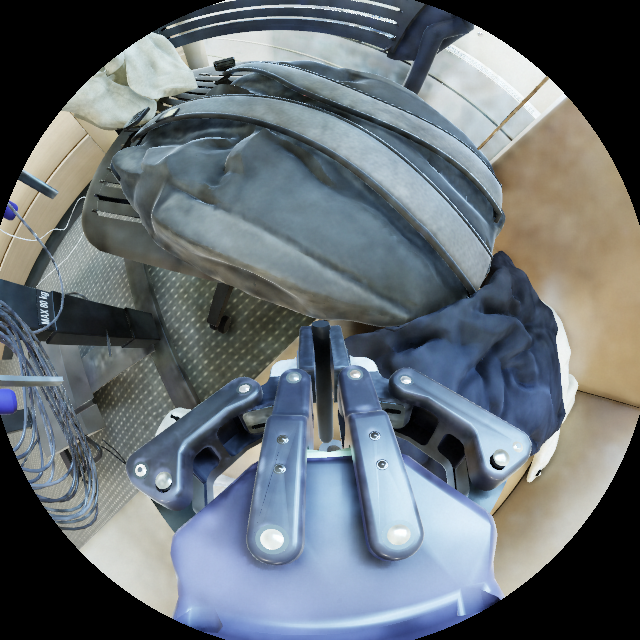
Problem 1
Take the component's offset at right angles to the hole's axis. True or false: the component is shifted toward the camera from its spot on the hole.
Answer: True
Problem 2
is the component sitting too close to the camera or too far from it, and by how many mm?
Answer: too close to the camera, 3.8 mm
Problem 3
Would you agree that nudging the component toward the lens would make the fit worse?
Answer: Yes
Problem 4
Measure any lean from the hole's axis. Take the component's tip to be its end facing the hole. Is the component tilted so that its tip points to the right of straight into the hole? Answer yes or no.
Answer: yes
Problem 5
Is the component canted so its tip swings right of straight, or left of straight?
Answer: Right
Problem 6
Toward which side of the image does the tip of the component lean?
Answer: Right
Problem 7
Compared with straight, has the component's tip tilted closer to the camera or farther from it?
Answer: Farther from the camera.
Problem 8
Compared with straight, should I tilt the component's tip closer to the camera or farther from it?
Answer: Closer to the camera.
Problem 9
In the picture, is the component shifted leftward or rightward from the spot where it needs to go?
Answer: It's shifted leftward.
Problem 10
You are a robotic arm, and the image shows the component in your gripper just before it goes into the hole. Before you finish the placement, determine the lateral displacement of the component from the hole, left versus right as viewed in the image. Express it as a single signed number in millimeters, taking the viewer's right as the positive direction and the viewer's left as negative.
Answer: -7.9 mm
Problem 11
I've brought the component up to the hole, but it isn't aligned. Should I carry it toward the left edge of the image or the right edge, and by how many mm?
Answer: The right edge, 7.9 mm
